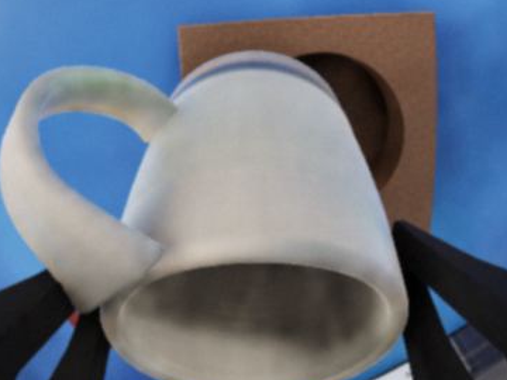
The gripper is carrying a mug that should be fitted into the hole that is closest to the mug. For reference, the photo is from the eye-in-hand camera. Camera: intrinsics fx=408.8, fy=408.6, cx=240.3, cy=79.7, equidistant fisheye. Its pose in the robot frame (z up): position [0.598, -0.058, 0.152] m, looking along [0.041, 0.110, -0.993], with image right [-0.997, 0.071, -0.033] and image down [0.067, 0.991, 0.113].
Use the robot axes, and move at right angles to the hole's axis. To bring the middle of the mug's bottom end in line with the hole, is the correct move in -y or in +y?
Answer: +y
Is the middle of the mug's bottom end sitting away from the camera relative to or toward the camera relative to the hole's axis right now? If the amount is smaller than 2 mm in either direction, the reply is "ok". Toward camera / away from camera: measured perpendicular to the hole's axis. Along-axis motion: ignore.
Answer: Toward
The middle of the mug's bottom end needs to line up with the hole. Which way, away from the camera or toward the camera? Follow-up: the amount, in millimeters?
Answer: 14 mm away
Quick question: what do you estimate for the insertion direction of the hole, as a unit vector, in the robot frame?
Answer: [0.00, 0.00, -1.00]
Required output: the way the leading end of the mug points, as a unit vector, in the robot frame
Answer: [0.01, -0.26, -0.97]
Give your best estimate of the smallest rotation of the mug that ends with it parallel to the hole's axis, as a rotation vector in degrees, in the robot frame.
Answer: [15, 1, 0]
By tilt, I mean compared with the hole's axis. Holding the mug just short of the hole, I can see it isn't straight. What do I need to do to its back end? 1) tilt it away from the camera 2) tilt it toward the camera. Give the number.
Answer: 2
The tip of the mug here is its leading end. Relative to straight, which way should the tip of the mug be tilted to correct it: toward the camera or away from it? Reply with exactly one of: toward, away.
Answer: away
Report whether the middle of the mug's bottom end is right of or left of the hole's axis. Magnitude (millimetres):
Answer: 30 mm left
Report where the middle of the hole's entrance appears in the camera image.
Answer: [322, 139]
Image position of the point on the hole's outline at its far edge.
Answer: [344, 214]
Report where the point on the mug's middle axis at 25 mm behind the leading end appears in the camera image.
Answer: [254, 171]
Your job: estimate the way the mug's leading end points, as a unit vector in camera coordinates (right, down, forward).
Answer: [0.01, -0.36, 0.93]
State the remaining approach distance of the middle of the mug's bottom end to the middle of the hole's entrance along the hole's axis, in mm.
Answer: 13 mm
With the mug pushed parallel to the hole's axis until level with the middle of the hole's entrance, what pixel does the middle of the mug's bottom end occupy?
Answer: [253, 132]
